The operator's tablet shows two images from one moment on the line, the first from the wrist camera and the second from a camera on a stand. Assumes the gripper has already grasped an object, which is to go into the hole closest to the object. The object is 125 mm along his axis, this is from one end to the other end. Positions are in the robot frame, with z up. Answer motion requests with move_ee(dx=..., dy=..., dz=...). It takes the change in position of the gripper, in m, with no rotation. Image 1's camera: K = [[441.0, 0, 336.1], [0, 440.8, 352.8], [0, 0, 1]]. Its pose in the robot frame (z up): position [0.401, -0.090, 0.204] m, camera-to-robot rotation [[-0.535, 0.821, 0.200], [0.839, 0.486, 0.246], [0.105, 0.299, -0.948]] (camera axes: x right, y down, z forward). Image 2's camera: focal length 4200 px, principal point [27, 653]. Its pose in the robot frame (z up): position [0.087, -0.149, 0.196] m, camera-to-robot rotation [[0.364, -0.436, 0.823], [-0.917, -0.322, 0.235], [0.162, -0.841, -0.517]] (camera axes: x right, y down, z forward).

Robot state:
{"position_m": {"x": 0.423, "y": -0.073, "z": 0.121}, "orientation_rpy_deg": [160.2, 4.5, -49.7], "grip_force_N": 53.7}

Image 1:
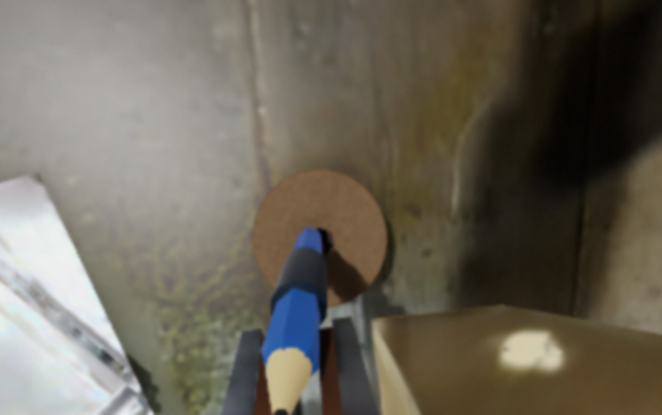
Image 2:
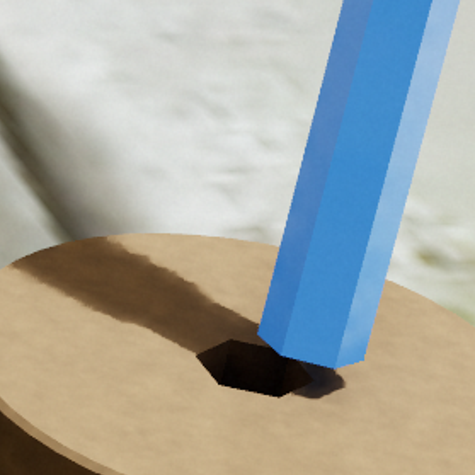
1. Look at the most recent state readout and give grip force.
53.7 N
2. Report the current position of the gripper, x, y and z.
{"x": 0.423, "y": -0.073, "z": 0.121}
